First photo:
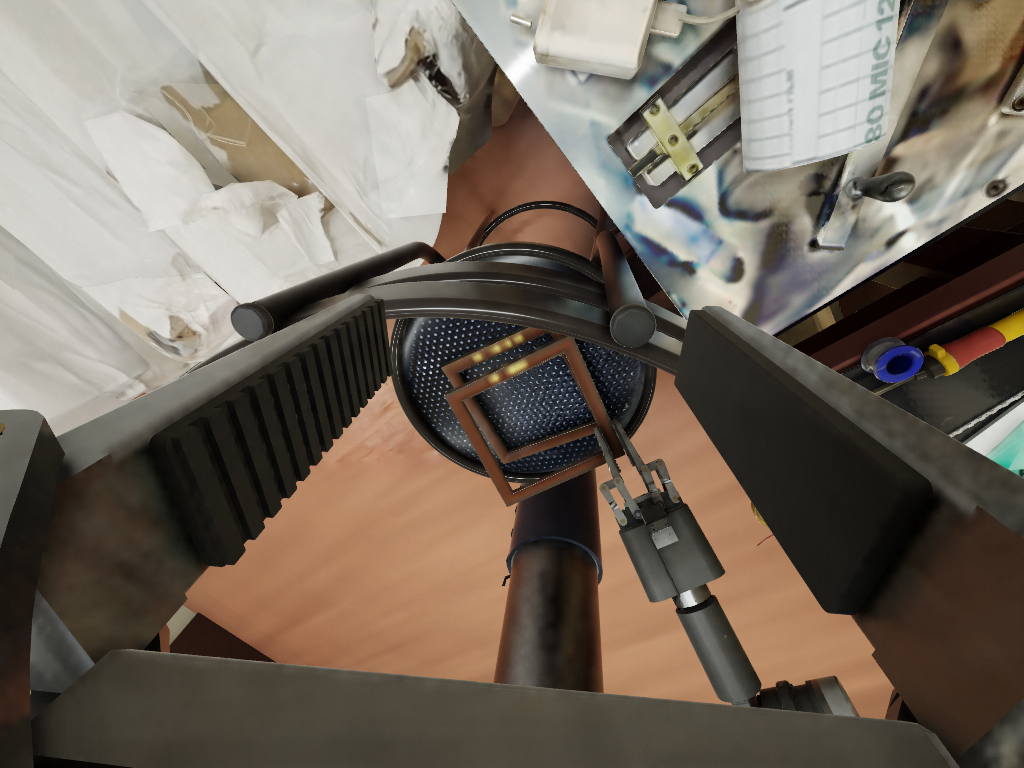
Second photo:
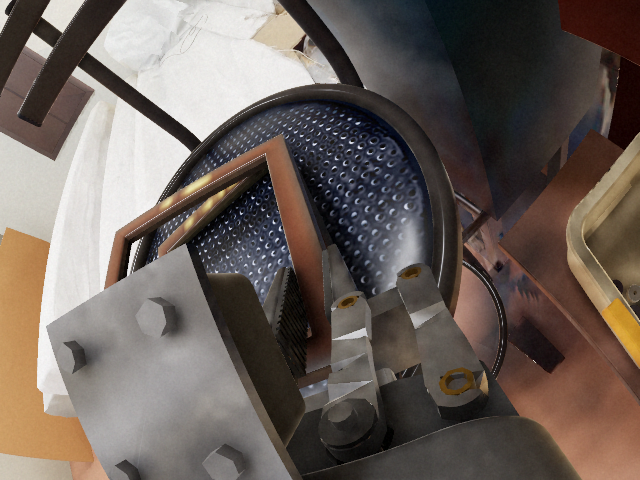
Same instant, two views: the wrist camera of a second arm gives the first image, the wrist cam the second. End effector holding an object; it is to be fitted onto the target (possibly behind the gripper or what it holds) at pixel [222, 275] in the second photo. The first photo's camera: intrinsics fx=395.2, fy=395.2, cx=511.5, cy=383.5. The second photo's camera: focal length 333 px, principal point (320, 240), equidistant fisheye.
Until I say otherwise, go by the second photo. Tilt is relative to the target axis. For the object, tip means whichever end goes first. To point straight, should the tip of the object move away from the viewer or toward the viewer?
toward
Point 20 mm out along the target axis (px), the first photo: (525, 405)
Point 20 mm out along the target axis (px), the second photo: (203, 267)
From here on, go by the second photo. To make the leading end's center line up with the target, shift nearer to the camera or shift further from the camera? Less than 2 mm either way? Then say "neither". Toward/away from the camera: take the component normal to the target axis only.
Further
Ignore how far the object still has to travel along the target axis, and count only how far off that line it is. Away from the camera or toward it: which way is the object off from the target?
toward
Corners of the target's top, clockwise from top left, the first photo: (440, 367), (556, 314), (612, 427), (502, 464)
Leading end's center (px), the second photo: (197, 281)
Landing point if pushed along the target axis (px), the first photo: (538, 408)
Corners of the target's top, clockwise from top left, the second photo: (157, 247), (278, 135), (363, 328), (176, 421)
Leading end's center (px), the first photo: (536, 422)
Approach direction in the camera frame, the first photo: [0.14, -0.46, 0.88]
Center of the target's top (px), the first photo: (526, 397)
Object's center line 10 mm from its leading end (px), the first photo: (537, 424)
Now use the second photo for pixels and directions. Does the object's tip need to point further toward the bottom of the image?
No
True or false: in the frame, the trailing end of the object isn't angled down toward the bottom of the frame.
True
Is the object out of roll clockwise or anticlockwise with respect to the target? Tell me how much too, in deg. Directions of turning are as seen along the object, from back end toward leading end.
2 degrees clockwise
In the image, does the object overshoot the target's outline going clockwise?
Yes.
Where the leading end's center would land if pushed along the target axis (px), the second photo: (234, 294)
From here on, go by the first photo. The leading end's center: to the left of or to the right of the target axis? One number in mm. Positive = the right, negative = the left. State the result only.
+18.9
